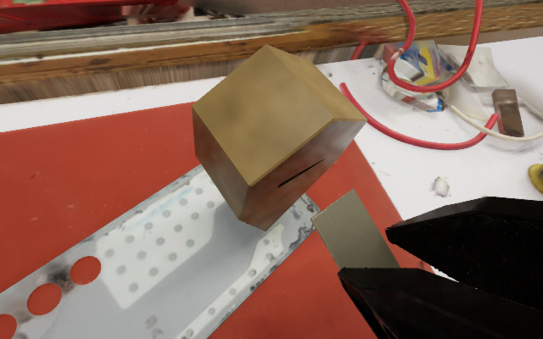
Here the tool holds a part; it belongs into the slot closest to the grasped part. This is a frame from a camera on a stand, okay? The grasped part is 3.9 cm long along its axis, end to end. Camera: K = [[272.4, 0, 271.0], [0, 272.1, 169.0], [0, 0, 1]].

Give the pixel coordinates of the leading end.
(333, 202)
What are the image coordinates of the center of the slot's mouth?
(303, 171)
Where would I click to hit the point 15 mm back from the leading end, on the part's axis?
(357, 244)
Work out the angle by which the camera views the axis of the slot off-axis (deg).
77°
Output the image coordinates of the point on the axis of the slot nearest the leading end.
(330, 205)
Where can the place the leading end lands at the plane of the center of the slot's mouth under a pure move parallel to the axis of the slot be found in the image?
(305, 168)
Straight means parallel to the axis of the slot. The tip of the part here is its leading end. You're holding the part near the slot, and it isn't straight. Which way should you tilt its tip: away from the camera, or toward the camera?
away
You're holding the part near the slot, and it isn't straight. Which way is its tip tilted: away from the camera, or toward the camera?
toward
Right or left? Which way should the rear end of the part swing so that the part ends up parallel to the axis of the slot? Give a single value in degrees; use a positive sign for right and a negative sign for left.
9
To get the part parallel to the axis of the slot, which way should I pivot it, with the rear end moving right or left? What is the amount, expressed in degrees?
right, 9°
